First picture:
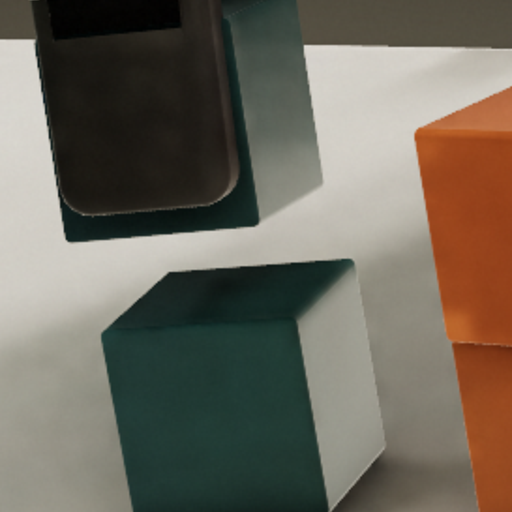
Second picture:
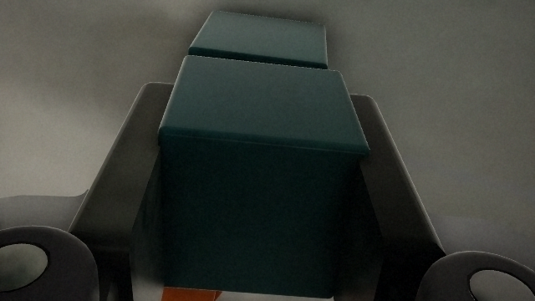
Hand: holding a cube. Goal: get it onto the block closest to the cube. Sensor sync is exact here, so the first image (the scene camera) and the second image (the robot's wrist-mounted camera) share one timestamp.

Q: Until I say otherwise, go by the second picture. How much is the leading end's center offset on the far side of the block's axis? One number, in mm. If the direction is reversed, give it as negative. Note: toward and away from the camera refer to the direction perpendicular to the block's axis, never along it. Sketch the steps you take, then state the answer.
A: The second picture: leading end at x=255, y=131, block at x=251, y=119
The first picture: leading end at x=196, y=215, block at x=228, y=293
Let g be the gap along the axis, d the offset away from the second picture's camera, and s the offset to the right in the second picture
s ≈ 1.2 mm
In the second picture it looks 1.9 mm out along the axis: 0.47 g + 0.88 d - 0.01 s = 1.9
In the first picture it looks 10.1 mm out along the axis: 0.97 g - 0.12 d + 0.23 s = 10.1
Solving: g = 9.8 mm, d = -3.0 mm
Final answer: -3.0
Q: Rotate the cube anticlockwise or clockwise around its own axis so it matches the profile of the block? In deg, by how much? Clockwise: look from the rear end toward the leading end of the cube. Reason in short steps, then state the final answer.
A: Across its leading end, its midline runs from x=181, y=124 to x=328, y=138
Matched to the block, that would run from x=181, y=125 to x=328, y=137
So it's rolled about 1° clockwise
Final answer: Anticlockwise, 1°
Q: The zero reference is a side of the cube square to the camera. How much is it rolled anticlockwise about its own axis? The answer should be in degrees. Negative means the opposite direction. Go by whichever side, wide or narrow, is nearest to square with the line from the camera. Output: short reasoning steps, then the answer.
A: Across its leading end, its midline runs from x=181, y=124 to x=328, y=138
Square to the camera, that would run from x=181, y=130 to x=329, y=132
So it's rolled about 6° clockwise
Final answer: -6
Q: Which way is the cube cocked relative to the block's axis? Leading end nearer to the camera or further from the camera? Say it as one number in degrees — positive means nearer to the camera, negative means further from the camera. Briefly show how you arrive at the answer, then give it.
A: If it were straight, the cube would be seen about 29° from end-on
It's seen about 28° from end-on
Its rear end leans 29 - 28 = 1° nearer to the camera, so its leading end points further from the camera
Final answer: -1
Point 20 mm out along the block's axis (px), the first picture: x=201, y=138
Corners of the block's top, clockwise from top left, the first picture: x=96, y=332, x=165, y=270, x=357, y=255, x=294, y=318
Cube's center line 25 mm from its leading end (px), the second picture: x=254, y=222
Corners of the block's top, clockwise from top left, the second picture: x=186, y=46, x=329, y=64, x=308, y=183, x=183, y=166
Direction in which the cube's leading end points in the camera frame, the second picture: [-0.02, -0.51, 0.86]
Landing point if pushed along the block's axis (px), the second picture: x=260, y=106
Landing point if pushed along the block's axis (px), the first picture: x=210, y=291
